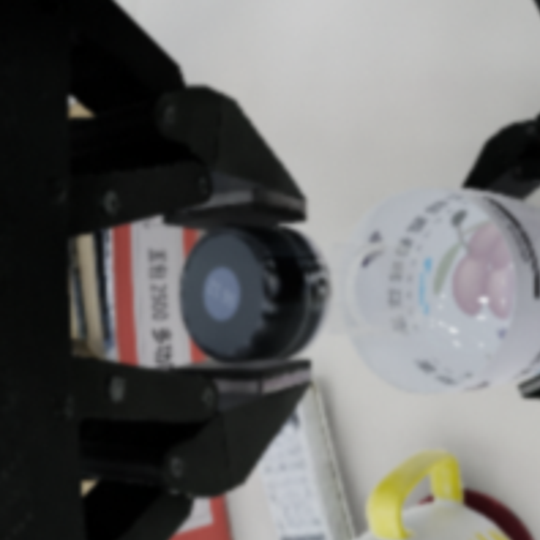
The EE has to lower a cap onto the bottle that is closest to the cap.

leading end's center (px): [279, 292]
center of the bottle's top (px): [344, 288]
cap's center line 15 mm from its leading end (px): [237, 293]
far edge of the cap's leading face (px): [232, 292]
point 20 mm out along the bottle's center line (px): [293, 288]
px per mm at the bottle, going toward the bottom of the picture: 3.8
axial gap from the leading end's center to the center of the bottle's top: 23.2 mm
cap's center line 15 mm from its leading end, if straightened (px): [234, 293]
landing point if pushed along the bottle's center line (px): [339, 292]
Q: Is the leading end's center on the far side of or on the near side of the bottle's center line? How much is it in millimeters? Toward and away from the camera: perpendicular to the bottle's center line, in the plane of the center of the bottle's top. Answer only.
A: 1.7 mm to the far side
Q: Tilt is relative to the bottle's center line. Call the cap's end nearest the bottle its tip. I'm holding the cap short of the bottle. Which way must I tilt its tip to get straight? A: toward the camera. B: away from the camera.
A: A
